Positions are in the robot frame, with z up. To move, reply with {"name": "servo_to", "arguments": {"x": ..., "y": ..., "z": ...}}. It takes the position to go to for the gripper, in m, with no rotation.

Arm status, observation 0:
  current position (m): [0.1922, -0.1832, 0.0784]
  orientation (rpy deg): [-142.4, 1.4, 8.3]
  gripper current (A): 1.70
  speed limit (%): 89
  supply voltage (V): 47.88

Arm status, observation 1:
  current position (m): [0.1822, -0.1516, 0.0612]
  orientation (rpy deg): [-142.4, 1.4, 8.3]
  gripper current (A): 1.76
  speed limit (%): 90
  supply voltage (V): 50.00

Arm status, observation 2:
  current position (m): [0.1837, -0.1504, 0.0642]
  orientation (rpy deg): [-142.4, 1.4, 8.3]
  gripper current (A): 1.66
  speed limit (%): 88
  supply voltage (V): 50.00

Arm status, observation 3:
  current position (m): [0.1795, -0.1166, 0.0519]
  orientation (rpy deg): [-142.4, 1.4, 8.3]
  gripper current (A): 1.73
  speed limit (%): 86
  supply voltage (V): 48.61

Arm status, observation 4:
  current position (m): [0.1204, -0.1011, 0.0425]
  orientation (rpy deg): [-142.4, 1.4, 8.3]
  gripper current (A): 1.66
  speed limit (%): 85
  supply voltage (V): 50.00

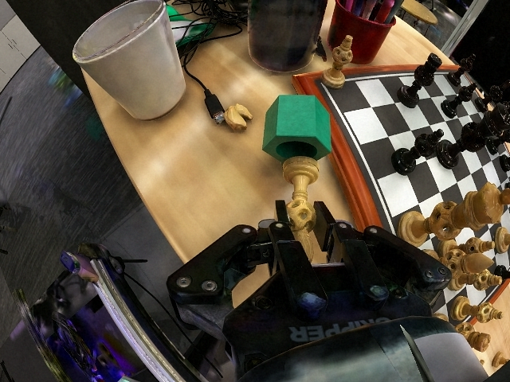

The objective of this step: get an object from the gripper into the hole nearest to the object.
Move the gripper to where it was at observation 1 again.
{"name": "servo_to", "arguments": {"x": 0.1822, "y": -0.1516, "z": 0.0612}}
